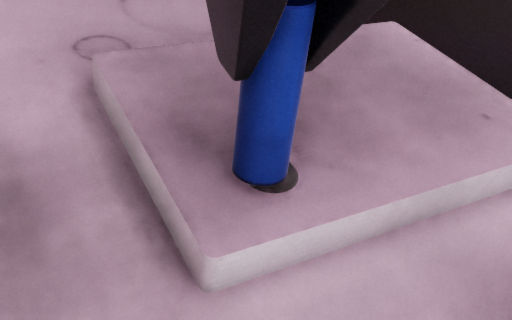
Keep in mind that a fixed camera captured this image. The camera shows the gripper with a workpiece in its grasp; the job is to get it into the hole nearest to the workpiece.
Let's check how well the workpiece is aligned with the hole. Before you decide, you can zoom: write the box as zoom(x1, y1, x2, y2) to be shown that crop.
zoom(80, 0, 380, 300)
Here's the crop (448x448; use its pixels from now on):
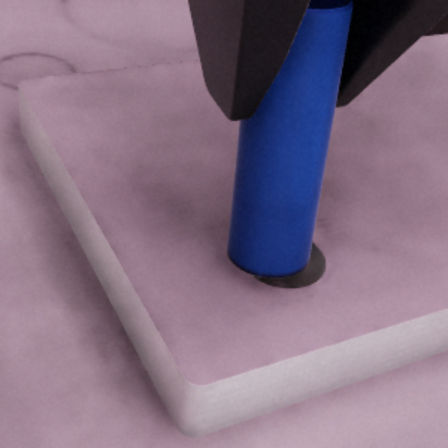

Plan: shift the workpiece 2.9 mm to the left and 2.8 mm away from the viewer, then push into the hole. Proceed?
No. That move goes the wrong way. Swing the workpiece's upper end 3° to the right and 5° toward the viewer, pivoting on its leading end. Shift the workpiece 2.9 mm to the right and 2.8 mm away from the viewer. Then slide it straight in.

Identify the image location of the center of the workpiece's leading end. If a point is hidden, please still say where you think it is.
(268, 255)

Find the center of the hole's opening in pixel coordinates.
(282, 257)

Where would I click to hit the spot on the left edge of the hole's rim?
(239, 249)

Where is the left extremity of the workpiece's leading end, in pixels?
(227, 248)

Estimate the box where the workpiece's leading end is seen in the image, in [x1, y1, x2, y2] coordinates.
[226, 232, 309, 280]

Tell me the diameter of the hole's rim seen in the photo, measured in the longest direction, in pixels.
87 px

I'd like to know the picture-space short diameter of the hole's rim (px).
55 px

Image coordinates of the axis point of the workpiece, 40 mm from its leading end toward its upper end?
(295, 55)

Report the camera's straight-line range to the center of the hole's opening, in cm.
15.2 cm

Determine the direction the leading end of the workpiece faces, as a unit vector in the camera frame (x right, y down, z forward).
[-0.11, 0.83, 0.55]

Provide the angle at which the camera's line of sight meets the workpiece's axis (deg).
56°

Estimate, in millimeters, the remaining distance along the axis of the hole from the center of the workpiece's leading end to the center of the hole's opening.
2.2 mm

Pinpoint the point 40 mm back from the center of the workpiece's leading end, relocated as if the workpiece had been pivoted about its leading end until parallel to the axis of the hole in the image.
(304, 66)

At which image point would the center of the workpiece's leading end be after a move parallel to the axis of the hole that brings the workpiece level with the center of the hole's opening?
(266, 264)
